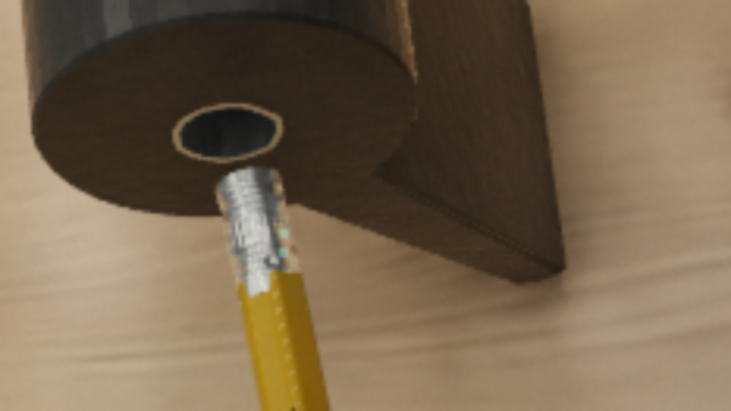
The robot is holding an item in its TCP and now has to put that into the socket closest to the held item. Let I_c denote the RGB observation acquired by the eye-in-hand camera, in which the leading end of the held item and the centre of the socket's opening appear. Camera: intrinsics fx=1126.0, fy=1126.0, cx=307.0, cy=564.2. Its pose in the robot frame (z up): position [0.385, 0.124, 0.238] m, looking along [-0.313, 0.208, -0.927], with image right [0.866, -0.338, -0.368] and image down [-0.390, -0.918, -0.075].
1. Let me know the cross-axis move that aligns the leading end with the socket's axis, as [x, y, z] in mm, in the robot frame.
[-3.5, 0.9, -4.5]

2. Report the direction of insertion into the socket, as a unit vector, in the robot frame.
[0.25, 0.97, 0.00]

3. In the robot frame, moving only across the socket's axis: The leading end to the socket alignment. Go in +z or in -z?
-z

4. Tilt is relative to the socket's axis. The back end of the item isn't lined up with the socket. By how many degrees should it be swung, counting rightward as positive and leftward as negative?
-5°

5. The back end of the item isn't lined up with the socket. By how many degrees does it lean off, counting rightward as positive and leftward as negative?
+5°

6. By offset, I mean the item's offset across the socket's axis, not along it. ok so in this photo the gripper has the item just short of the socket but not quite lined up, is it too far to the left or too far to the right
too far to the right

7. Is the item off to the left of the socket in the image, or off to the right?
It's off to the right.

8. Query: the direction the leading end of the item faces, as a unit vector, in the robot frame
[0.17, 0.99, 0.03]

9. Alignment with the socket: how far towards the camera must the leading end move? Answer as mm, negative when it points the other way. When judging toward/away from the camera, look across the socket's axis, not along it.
-5.6

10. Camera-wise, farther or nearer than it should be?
Nearer

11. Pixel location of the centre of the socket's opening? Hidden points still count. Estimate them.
(228, 134)

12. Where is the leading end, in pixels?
(248, 184)

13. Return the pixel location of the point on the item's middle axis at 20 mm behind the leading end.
(282, 351)

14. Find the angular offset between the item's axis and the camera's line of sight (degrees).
64 degrees

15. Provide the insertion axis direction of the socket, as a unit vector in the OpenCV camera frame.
[-0.11, -0.99, 0.12]

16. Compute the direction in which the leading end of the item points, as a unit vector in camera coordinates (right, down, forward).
[-0.20, -0.97, 0.13]

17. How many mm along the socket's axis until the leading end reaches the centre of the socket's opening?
9.2 mm

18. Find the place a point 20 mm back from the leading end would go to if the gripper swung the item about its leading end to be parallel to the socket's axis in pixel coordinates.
(266, 354)

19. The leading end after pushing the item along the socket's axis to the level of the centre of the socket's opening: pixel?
(239, 108)
